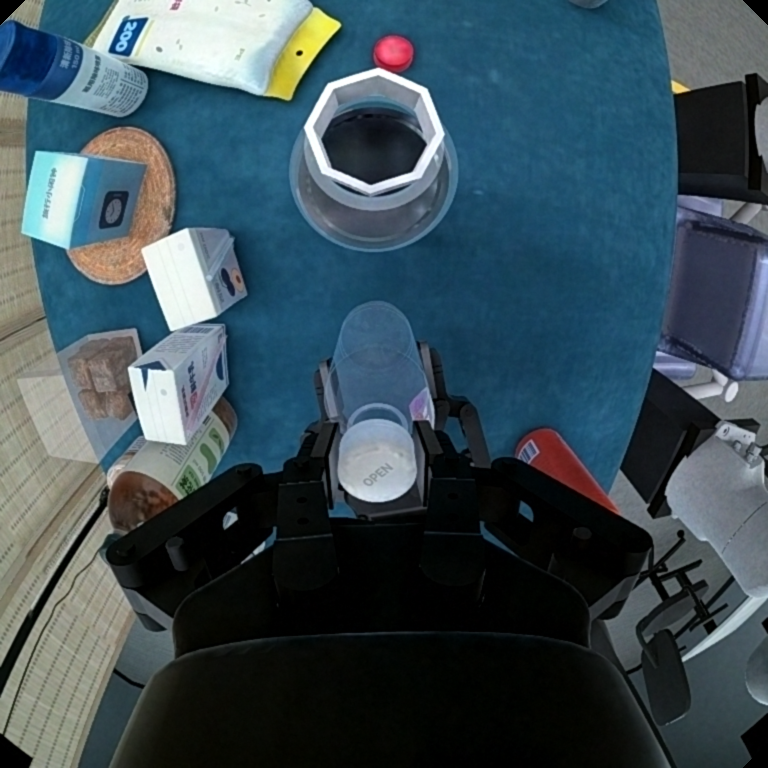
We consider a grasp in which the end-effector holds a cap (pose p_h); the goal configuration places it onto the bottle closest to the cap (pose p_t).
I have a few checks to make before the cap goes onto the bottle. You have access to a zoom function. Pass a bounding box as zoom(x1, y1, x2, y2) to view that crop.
zoom(300, 360, 430, 490)
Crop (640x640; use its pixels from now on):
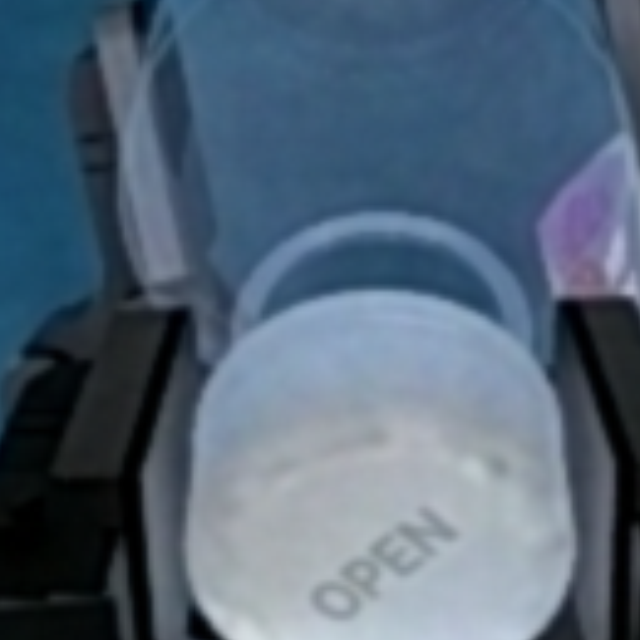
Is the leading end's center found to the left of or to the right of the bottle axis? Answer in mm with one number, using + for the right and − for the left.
-0.6
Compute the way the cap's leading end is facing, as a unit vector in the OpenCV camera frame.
[-0.02, -0.43, 0.90]
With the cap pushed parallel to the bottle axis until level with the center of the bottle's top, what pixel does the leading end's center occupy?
(376, 331)
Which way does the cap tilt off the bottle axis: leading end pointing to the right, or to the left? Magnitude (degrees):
0°
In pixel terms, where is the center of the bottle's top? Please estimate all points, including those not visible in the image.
(382, 351)
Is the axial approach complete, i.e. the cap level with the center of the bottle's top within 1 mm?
No
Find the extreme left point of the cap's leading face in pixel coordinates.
(194, 448)
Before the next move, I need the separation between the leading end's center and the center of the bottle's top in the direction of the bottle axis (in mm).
18.8
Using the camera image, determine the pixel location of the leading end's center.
(378, 446)
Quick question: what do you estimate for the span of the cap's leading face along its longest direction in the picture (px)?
368
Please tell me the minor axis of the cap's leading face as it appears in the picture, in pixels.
295
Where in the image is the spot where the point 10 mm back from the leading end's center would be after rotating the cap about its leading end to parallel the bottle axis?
(379, 515)
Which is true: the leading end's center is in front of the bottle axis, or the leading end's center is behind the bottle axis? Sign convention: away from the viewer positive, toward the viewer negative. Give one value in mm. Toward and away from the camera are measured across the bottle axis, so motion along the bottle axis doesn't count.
-2.4
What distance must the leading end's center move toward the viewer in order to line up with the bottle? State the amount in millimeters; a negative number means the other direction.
-2.4
